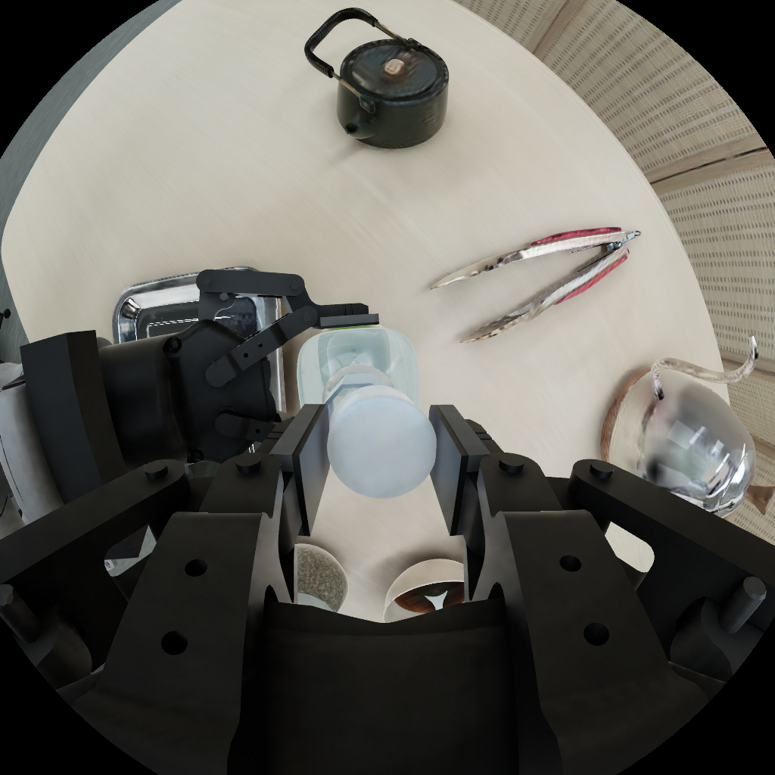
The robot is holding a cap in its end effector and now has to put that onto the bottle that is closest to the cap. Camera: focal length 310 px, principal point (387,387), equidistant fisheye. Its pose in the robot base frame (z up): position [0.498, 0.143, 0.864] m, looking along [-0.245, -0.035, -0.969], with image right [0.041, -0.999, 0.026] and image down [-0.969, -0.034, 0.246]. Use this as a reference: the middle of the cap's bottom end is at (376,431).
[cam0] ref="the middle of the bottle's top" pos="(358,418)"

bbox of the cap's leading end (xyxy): [329, 385, 423, 473]
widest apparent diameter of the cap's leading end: 94 px
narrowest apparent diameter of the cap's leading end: 89 px
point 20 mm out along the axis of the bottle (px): (354,441)
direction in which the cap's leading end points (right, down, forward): [-0.03, -0.15, 0.99]
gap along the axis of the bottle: 6.1 mm
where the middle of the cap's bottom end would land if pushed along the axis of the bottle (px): (376,425)

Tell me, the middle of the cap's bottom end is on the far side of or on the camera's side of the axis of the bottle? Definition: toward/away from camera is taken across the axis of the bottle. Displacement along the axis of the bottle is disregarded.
far side

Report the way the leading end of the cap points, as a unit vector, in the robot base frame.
[-0.09, 0.00, -1.00]

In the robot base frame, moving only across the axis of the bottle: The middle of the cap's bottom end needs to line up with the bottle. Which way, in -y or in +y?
+y

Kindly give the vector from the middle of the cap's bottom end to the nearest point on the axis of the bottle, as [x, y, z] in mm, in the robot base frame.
[2.2, 6.5, 0.0]

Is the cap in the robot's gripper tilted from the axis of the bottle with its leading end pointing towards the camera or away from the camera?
away

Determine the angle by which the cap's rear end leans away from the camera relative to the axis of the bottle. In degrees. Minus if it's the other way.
-5

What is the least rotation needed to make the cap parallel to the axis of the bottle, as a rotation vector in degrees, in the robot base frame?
[0, -5, 0]
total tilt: 5°
